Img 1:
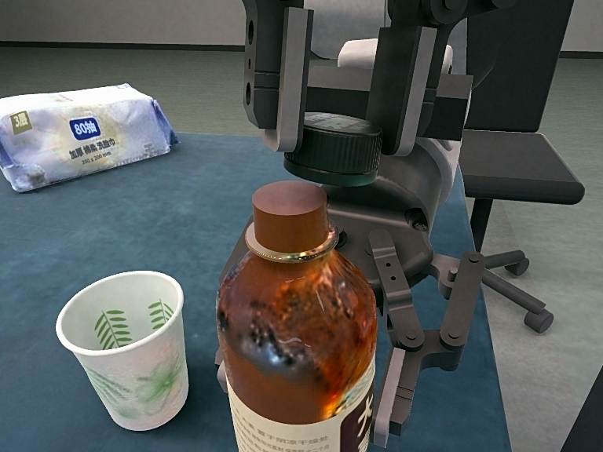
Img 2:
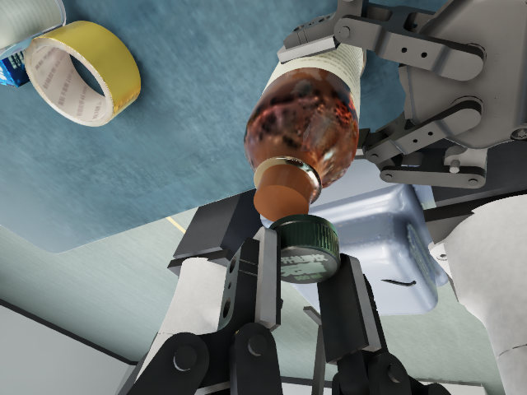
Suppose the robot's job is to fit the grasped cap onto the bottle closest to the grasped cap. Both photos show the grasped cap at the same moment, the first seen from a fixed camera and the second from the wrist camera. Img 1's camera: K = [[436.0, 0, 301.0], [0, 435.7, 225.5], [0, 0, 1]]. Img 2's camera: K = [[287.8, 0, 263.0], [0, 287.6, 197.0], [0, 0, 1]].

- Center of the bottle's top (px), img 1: [289, 196]
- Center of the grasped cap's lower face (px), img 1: [329, 170]
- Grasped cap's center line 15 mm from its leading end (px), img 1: [336, 124]
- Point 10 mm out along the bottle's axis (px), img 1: [288, 168]
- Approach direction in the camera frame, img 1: [0.02, 0.86, 0.52]
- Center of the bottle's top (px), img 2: [280, 206]
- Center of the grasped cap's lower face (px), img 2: [301, 235]
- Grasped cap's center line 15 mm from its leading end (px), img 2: [302, 266]
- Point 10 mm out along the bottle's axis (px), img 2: [276, 223]
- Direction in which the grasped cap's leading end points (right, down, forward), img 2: [0.06, -0.73, 0.68]
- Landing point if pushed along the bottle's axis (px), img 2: [303, 221]
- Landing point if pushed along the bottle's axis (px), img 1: [329, 192]

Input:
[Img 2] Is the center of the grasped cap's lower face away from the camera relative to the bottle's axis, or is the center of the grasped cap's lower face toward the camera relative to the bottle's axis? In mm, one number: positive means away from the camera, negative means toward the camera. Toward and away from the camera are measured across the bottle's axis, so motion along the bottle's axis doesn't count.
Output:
6.8

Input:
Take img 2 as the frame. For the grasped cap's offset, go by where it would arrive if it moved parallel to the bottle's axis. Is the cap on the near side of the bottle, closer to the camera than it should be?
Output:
No

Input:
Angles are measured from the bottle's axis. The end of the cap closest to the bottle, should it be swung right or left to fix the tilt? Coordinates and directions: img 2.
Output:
It should be swung right.

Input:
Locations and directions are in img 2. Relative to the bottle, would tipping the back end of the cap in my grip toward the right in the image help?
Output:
No
